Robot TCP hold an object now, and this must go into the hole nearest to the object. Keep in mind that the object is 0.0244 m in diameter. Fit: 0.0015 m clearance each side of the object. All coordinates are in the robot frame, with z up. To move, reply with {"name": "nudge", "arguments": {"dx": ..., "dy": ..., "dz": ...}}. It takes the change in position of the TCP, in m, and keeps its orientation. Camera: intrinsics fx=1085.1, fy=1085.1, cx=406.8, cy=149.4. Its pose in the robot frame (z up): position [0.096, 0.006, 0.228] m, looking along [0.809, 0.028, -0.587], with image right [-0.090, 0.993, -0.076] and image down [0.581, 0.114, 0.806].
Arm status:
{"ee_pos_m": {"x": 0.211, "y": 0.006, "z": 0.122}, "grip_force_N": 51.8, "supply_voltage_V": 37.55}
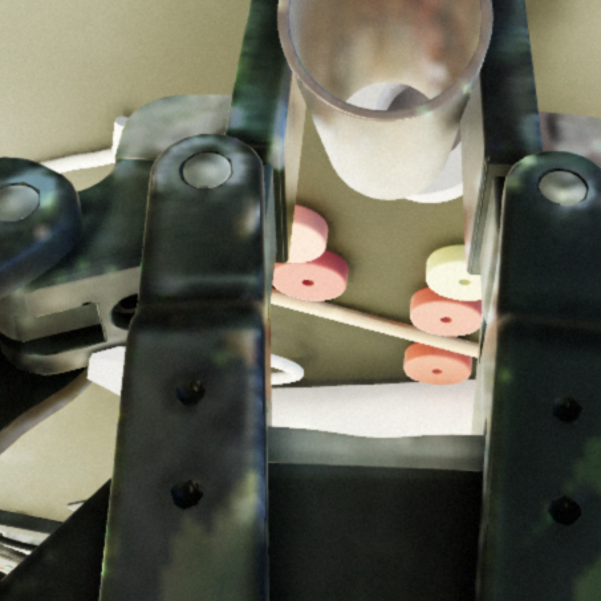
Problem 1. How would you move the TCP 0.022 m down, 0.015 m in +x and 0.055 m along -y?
{"name": "nudge", "arguments": {"dx": 0.015, "dy": -0.055, "dz": -0.022}}
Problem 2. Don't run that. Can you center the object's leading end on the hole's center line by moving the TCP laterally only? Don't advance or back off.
{"name": "nudge", "arguments": {"dx": -0.009, "dy": -0.003, "dz": -0.015}}
